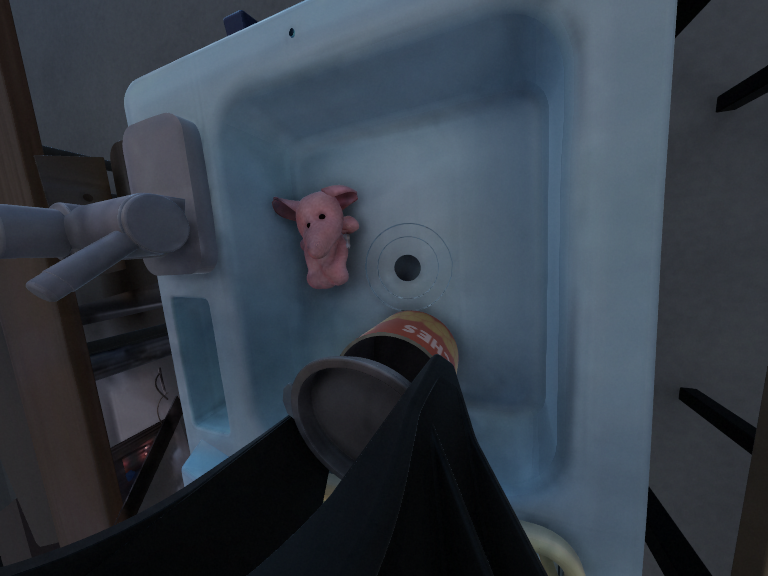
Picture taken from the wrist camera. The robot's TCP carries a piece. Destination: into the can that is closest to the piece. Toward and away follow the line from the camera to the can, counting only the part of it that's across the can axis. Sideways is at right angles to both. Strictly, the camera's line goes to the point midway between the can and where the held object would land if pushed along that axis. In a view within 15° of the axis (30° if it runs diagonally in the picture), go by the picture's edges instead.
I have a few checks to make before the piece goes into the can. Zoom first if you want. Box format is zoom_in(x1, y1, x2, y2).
zoom_in(240, 266, 550, 576)
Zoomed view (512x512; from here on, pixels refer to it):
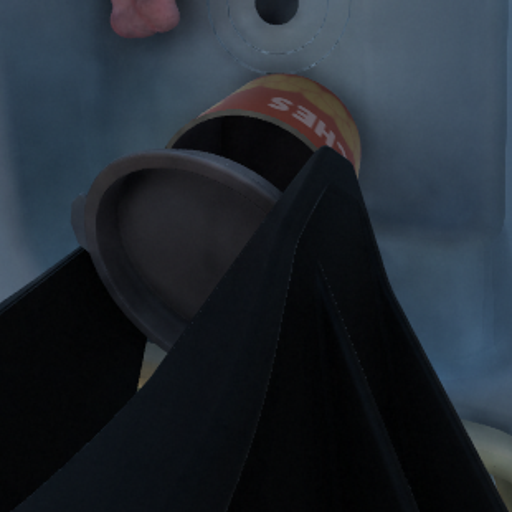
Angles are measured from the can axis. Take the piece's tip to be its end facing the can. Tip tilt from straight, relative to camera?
11° toward the camera.
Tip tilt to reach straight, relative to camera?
11° away from the camera.
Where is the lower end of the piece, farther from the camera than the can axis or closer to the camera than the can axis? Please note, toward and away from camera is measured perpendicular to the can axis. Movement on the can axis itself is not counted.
Closer
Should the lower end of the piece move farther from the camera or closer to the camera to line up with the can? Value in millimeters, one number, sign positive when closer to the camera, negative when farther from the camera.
-3.0
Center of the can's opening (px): (244, 209)
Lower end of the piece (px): (213, 251)
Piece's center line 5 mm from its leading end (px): (204, 267)
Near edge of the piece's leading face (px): (262, 175)
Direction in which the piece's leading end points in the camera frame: [0.40, -0.32, 0.86]
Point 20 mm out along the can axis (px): (220, 248)
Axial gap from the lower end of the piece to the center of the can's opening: 25.8 mm
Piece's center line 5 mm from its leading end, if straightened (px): (205, 264)
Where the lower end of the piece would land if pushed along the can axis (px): (246, 200)
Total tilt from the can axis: 11°
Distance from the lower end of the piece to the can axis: 3.1 mm
